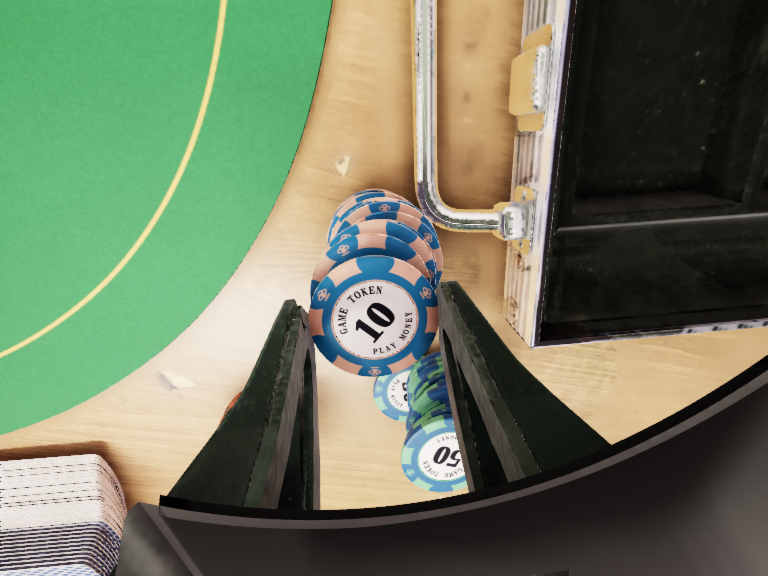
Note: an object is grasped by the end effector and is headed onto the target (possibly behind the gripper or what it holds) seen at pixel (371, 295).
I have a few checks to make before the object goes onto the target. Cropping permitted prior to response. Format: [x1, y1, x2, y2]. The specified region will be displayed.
[260, 190, 500, 430]
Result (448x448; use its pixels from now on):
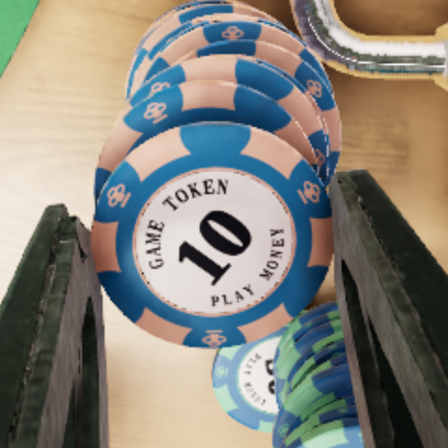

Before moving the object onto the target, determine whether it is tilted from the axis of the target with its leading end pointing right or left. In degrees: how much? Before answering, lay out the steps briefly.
Leading end at [213, 236]
10 mm back along its center line: [217, 263]
If it were straight, that would be at [217, 264]
The difference has a component of 0.1 px right
At about 6.55 px/mm, that's 0.1 / 6.55 = 0.0 mm
Its rear end leans asin(0.0 / 10) = 0° that way
Answer: 0 degrees

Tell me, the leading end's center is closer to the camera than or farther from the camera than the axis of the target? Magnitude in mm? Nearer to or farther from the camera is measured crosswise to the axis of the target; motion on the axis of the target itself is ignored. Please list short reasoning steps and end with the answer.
Leading end at [213, 236], target at [208, 196]
Gap along the axis ≈ 8.3 mm
Pushed straight on, it lands at [211, 216]
Its miss has a component of 20.3 px farther from the camera
Scale that way ≈ 5.23 px/mm
Offset = 20.3 / 5.23 = 3.9 mm
Answer: farther, 3.9 mm

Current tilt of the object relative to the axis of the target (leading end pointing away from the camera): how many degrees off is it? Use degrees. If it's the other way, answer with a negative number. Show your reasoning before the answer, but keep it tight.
Leading end at [213, 236]
10 mm back along its center line: [217, 263]
If it were straight, that would be at [217, 264]
The difference has a component of 1.5 px closer to the camera
At about 5.81 px/mm, that's 1.5 / 5.81 = 0.3 mm
Its rear end leans asin(0.3 / 10) = 2° that way, so its leading end points farther from the camera
Answer: 2
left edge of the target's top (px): [93, 212]
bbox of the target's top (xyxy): [93, 84, 320, 295]
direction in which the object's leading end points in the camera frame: [-0.08, -0.34, 0.94]
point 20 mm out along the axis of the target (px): [215, 247]
